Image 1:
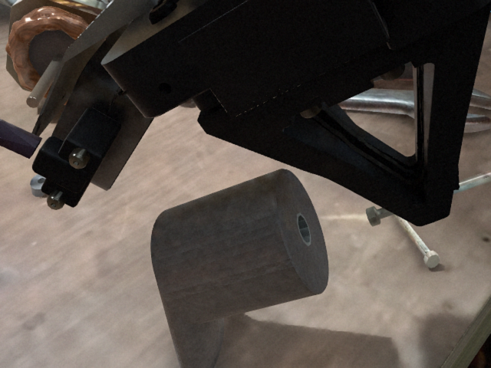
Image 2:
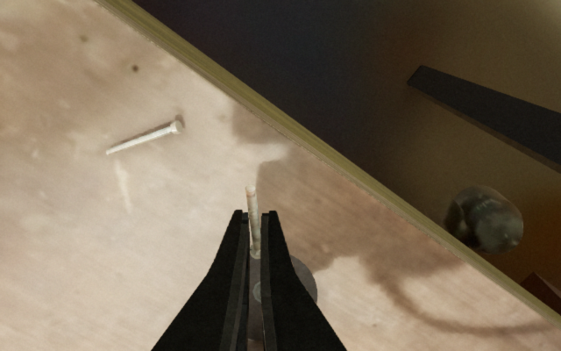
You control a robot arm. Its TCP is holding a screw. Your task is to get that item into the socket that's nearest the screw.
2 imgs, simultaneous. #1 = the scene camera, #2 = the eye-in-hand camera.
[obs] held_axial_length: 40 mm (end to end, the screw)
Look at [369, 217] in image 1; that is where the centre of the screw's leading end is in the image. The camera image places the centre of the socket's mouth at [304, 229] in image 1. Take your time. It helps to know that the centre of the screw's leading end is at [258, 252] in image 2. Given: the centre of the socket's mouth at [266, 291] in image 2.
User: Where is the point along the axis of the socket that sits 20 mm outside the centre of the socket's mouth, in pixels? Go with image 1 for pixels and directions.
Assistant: [360, 212]
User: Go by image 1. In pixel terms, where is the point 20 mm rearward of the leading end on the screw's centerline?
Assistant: [428, 197]
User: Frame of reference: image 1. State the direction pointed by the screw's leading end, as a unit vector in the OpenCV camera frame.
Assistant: [-0.86, 0.35, 0.37]
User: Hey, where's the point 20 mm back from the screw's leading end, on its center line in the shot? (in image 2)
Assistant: [254, 223]
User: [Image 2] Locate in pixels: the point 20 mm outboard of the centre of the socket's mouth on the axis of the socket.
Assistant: [265, 266]
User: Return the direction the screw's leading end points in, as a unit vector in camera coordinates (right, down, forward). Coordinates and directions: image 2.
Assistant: [0.03, 0.67, 0.74]
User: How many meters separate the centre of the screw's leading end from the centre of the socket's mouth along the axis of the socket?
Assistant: 0.021 m
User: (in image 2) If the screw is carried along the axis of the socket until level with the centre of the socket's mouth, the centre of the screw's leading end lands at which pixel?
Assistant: [260, 279]
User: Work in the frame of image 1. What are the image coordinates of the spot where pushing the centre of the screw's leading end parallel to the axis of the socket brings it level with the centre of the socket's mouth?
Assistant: [311, 234]
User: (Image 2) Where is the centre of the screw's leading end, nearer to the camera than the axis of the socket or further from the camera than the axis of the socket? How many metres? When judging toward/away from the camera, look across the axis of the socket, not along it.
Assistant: Further, 0.006 m
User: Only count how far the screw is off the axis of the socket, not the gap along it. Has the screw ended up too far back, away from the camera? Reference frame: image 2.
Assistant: Yes
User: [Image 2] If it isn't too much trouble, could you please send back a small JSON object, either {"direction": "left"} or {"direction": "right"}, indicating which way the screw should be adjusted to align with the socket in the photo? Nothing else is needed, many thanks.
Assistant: {"direction": "right"}
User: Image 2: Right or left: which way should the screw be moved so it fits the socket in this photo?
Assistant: right
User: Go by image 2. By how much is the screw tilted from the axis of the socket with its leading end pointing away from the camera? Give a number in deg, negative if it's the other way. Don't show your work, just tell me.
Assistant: 2.1
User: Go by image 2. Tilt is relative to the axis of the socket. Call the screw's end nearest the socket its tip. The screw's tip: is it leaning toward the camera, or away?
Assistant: away
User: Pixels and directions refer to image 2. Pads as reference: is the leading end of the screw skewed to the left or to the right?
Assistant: Right
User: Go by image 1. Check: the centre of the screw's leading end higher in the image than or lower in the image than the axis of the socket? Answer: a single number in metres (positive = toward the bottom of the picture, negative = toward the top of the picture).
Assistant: 0.003
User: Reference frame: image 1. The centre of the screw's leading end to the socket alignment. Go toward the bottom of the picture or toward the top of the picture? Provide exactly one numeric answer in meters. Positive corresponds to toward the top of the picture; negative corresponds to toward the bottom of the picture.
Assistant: 0.003
